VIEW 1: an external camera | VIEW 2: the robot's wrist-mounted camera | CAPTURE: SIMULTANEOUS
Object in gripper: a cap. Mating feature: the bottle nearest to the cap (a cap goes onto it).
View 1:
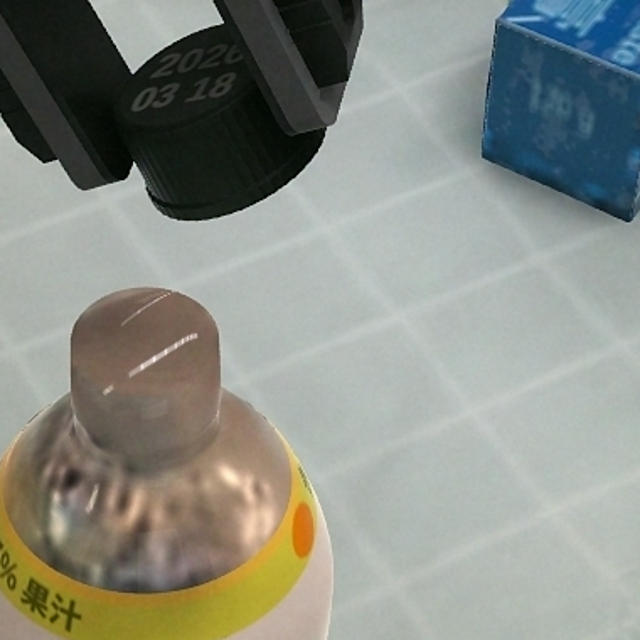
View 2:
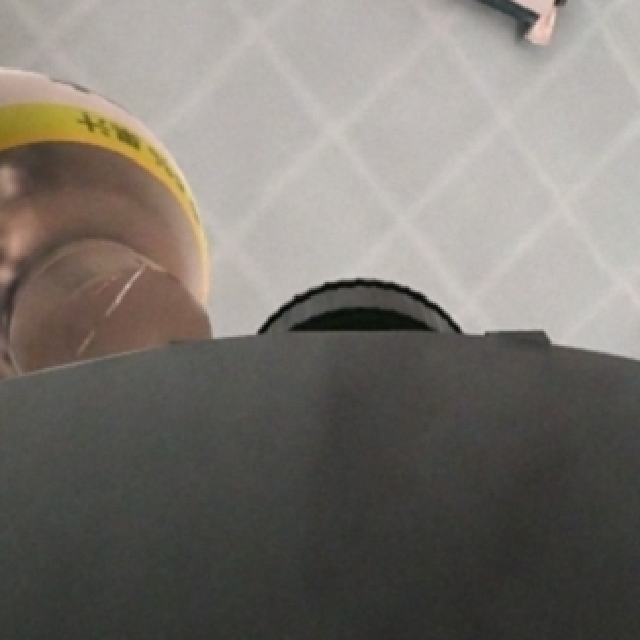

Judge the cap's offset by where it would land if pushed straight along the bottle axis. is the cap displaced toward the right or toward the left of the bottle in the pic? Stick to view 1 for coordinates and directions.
toward the right
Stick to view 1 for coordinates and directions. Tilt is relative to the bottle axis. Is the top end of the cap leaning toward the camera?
No
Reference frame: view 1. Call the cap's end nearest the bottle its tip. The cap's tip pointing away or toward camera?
toward
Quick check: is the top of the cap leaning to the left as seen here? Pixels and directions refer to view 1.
Yes.
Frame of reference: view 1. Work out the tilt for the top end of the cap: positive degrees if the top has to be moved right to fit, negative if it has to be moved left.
+25°
